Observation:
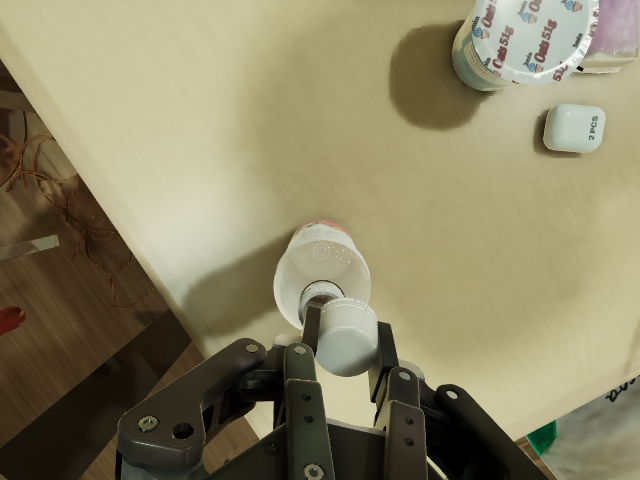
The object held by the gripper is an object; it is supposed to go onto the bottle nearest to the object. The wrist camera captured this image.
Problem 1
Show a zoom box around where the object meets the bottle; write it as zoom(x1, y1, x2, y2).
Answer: zoom(270, 250, 430, 410)
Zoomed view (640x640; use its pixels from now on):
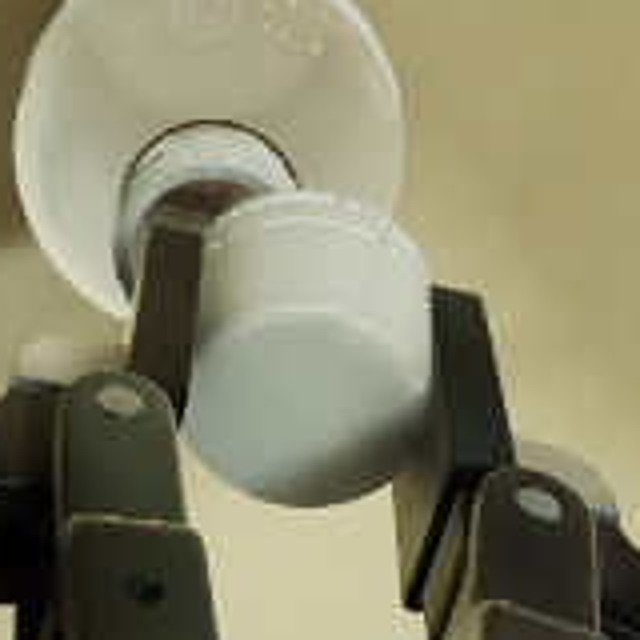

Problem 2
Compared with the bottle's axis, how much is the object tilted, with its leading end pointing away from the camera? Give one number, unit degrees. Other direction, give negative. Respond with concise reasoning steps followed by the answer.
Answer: Leading end at x=305, y=295
20 mm back along its center line: x=302, y=395
If it were straight, that would be at x=316, y=355
The difference has a component of 41.3 px away from the camera
At about 8.09 px/mm, that's 41.3 / 8.09 = 5.1 mm
Its back end leans asin(5.1 / 20) = 15° that way, so its leading end points towards the camera
=> -15

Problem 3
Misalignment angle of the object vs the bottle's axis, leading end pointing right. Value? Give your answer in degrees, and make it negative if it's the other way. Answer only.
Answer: 6

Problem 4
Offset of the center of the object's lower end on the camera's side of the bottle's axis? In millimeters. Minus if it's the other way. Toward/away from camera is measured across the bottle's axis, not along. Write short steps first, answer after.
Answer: Leading end at x=305, y=295, bottle at x=211, y=257
Gap along the axis ≈ 4.9 mm
Pushed straight on, it lands at x=302, y=282
Its miss has a component of 33.9 px away from the camera
Scale that way ≈ 7.24 px/mm
Offset = 33.9 / 7.24 = 4.7 mm
=> -4.7

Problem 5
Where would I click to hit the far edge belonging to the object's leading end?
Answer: x=318, y=395

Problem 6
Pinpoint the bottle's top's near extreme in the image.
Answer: x=201, y=165

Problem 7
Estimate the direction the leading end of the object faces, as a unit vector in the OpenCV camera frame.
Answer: [0.08, -0.40, 0.91]
